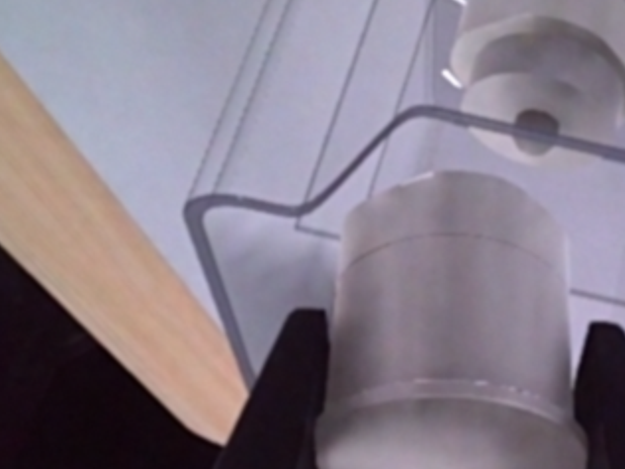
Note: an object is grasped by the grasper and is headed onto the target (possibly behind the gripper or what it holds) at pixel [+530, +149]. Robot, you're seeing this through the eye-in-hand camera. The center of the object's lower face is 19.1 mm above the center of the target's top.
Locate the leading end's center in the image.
[455, 243]

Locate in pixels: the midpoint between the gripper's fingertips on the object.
[456, 341]

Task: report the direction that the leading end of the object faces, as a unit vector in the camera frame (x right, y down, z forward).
[0.00, -0.84, 0.54]

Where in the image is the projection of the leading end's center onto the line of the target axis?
[494, 287]

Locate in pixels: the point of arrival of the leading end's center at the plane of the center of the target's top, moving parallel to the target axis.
[495, 100]

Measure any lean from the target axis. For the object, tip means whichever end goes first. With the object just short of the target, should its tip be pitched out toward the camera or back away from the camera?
Out toward the camera

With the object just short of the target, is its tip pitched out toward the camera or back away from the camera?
Back away from the camera

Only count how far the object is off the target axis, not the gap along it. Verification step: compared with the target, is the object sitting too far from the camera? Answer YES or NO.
NO

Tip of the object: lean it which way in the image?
Right

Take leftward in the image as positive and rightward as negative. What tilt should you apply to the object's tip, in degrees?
-11°
